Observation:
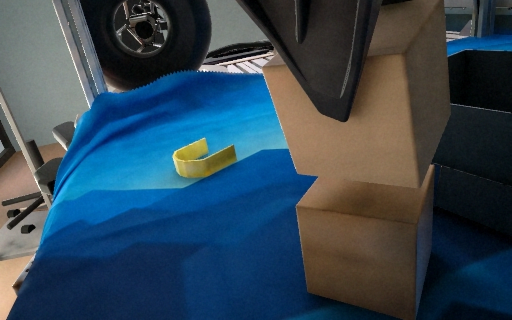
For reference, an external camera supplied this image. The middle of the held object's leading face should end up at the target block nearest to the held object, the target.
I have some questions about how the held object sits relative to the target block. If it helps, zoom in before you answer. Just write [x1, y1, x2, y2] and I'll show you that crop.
[202, 0, 512, 310]
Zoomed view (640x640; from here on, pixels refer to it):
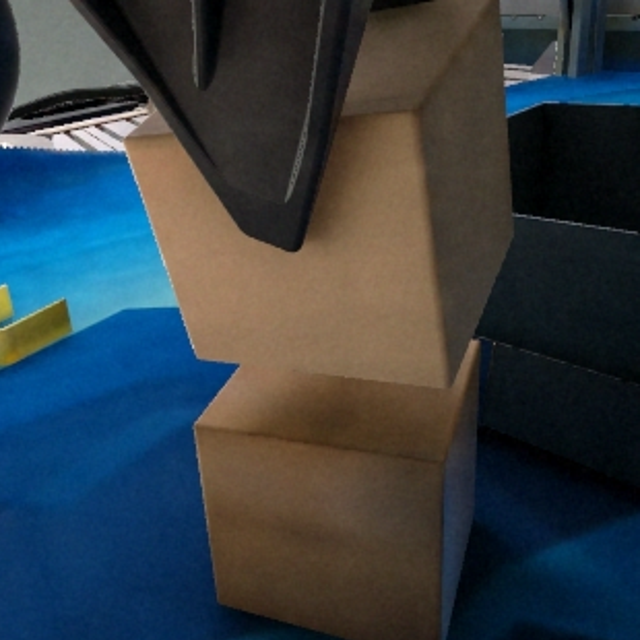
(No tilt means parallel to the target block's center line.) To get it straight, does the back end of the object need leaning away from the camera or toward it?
Away from the camera
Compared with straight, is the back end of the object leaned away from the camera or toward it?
Toward the camera
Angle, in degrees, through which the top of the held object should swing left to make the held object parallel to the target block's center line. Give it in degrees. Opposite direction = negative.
-7
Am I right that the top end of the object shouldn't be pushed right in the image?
No
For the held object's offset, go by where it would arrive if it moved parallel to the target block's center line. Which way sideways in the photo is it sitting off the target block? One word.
right
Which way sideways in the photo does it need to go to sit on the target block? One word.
left
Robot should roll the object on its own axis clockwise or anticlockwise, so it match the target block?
anticlockwise
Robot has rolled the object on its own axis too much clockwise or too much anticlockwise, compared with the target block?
clockwise
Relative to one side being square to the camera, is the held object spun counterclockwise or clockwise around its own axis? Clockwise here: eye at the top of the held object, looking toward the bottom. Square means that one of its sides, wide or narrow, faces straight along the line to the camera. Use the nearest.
clockwise
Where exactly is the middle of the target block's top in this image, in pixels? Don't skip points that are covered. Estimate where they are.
[341, 380]
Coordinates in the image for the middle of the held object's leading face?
[354, 298]
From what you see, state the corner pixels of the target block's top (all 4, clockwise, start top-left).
[271, 322], [482, 338], [445, 465], [190, 425]
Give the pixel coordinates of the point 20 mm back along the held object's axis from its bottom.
[341, 228]
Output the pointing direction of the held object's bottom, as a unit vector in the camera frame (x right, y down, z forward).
[0.32, 0.79, 0.51]
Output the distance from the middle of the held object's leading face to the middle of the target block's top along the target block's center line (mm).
22.9 mm
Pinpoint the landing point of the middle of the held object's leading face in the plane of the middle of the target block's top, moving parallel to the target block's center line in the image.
[357, 379]
